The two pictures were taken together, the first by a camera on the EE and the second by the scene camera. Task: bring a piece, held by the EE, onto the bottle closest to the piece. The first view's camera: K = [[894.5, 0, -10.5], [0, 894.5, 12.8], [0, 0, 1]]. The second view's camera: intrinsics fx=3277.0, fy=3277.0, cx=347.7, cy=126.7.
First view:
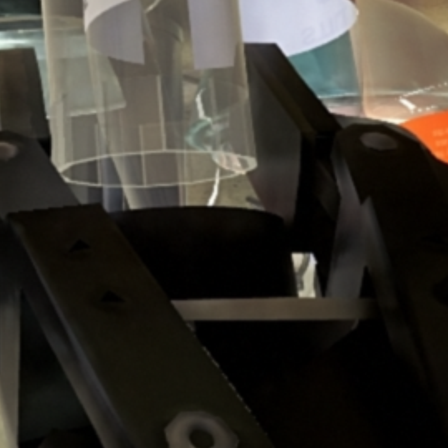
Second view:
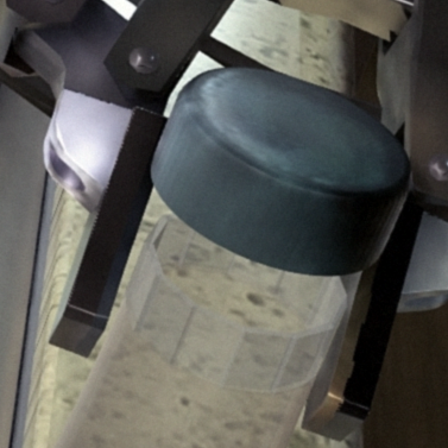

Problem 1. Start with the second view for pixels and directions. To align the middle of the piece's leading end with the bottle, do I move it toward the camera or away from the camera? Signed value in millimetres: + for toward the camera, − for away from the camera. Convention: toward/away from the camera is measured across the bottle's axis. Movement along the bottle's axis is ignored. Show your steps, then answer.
The second view: leading end at (266, 206), bottle at (247, 270)
The first view: leading end at (158, 232), bottle at (153, 170)
Let g be the gap along the axis, d the offset away from the second view's camera, and s the offset to the right in the second view
s ≈ -1.0 mm
In the second view it looks 10.9 mm out along the axis: 0.85 g + 0.52 d = 10.9
In the first view it looks 10.1 mm out along the axis: 0.99 g - 0.16 d + 0.05 s = 10.1
Solving: g = 10.8 mm, d = 3.3 mm
Answer: 3.3
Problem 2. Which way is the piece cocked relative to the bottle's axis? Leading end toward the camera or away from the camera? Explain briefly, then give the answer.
If it were straight, the piece would be seen about 60° from end-on
It's seen about 64° from end-on
Its rear end leans 64 - 60 = 4° away from the camera, so its leading end points toward the camera
Answer: Toward
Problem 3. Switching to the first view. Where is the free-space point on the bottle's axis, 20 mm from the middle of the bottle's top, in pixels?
(163, 290)
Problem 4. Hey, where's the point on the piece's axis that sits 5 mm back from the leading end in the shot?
(161, 262)
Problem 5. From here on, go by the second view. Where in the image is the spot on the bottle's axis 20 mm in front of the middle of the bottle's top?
(286, 173)
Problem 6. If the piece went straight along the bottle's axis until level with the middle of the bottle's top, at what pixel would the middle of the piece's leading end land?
(245, 259)
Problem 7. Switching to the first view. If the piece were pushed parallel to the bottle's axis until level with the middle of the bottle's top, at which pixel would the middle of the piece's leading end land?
(153, 166)
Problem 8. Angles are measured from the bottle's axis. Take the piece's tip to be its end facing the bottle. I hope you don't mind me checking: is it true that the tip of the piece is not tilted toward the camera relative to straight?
Yes
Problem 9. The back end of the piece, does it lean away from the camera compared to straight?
No
